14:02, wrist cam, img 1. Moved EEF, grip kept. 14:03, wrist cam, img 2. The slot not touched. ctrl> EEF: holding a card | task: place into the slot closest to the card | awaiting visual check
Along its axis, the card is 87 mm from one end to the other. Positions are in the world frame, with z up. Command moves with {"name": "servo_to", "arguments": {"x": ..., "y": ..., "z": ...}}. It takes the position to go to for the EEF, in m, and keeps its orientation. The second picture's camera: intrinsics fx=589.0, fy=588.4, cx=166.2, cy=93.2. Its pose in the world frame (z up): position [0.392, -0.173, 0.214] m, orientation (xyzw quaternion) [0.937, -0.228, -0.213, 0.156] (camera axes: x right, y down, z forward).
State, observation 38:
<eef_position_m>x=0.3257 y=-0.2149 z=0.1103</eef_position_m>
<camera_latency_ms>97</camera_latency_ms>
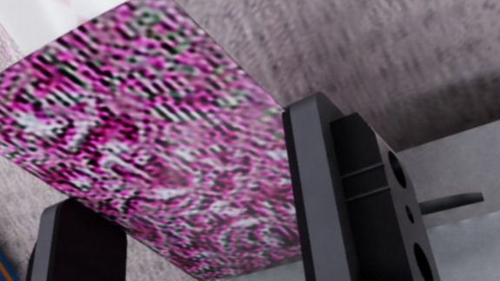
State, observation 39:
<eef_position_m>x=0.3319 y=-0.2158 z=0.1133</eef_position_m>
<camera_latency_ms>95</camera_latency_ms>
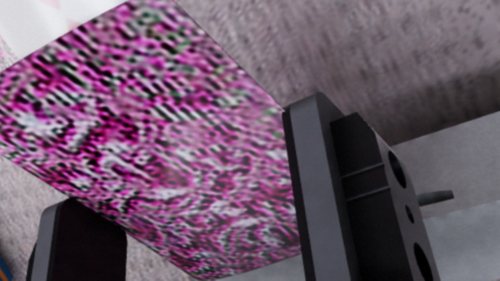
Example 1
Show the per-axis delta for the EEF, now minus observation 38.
x=0.0062 y=-0.0009 z=0.0030
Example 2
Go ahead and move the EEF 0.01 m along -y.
{"name": "servo_to", "arguments": {"x": 0.3319, "y": -0.2258, "z": 0.1133}}
